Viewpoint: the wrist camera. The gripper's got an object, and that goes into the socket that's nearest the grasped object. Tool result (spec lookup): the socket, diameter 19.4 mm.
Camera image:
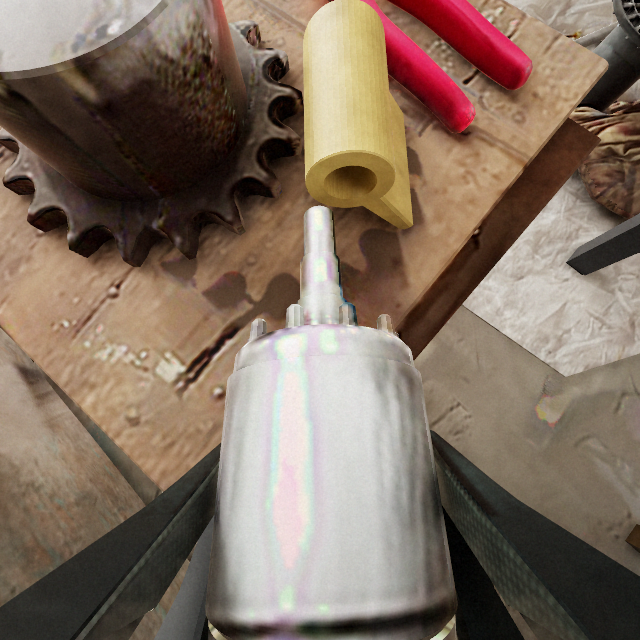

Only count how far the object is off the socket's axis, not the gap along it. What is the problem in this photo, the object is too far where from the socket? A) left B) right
A
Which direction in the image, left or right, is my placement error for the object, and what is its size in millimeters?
Left, 11.8 mm
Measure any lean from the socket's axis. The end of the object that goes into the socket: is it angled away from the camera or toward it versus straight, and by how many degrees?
Away from the camera, 13.1°
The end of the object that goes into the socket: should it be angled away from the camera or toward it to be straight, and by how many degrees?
Toward the camera, 13.1°
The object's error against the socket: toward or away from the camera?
Away
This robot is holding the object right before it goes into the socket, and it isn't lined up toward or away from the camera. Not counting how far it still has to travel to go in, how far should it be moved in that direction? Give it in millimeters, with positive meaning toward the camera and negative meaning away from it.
+3.7 mm
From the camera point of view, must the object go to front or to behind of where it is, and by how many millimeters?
To front, 3.7 mm
